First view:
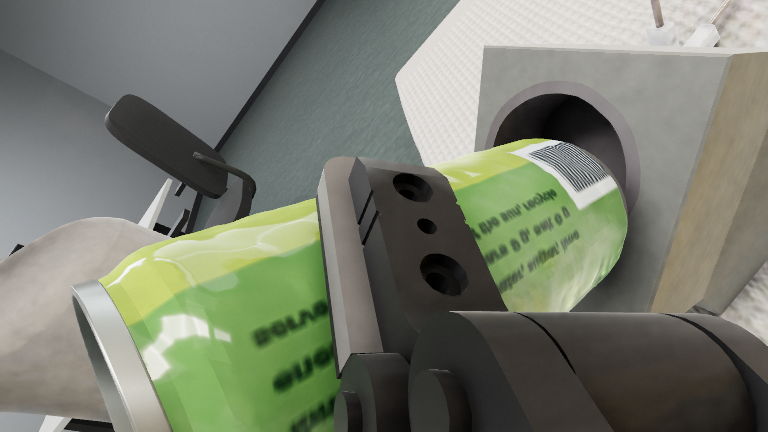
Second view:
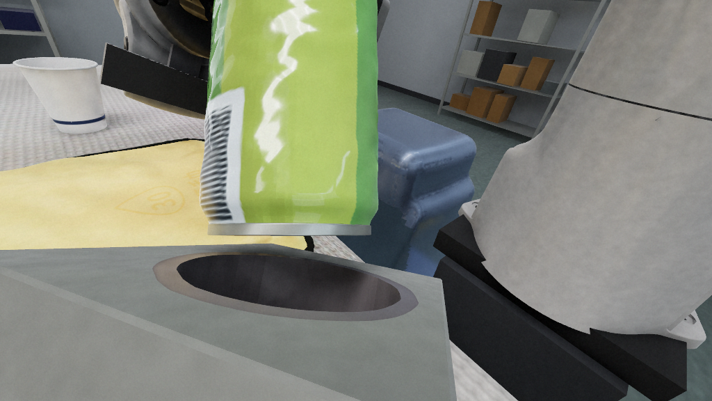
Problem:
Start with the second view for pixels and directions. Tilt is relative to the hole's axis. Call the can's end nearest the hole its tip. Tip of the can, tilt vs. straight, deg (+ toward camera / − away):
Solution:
3°
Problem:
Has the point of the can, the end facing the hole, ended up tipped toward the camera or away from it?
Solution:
Toward the camera
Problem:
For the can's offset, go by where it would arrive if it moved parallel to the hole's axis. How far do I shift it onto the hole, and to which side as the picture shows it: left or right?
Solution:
3 mm to the right
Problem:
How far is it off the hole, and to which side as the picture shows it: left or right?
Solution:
3 mm to the left
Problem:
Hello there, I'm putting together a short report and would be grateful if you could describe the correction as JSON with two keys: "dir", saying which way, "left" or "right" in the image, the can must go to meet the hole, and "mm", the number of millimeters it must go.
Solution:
{"dir": "right", "mm": 3}
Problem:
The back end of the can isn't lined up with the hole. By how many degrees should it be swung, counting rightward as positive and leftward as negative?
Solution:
+9°
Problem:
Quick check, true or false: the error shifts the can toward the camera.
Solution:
False
